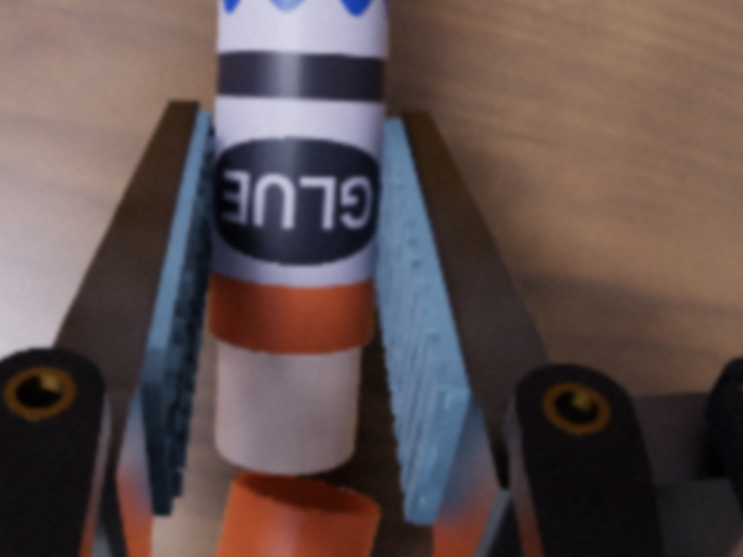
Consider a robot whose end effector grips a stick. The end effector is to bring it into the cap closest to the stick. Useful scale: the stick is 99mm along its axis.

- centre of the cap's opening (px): [307, 493]
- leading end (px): [284, 445]
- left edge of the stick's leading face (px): [217, 438]
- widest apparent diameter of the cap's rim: 135 px
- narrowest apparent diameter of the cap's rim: 27 px
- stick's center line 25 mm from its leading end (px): [291, 301]
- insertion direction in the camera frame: [-0.22, 0.95, -0.20]
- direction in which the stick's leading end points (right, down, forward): [-0.04, 1.00, 0.05]
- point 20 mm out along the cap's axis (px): [333, 382]
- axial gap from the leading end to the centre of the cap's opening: 8 mm
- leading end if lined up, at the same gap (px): [318, 447]
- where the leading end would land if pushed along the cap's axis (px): [273, 491]
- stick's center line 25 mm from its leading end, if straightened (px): [318, 299]
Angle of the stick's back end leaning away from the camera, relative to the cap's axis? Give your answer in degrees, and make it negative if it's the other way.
-16
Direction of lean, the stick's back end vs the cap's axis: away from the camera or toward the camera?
toward
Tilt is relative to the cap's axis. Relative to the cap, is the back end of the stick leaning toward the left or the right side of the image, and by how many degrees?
Toward the left side, 9 degrees
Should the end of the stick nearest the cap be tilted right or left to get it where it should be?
left
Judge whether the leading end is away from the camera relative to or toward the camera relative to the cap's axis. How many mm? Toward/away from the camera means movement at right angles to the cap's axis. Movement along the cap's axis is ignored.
Can't tell exactly from this view: probably between 7 mm toward and 5 mm away. I'd look again from closer, or from another side.
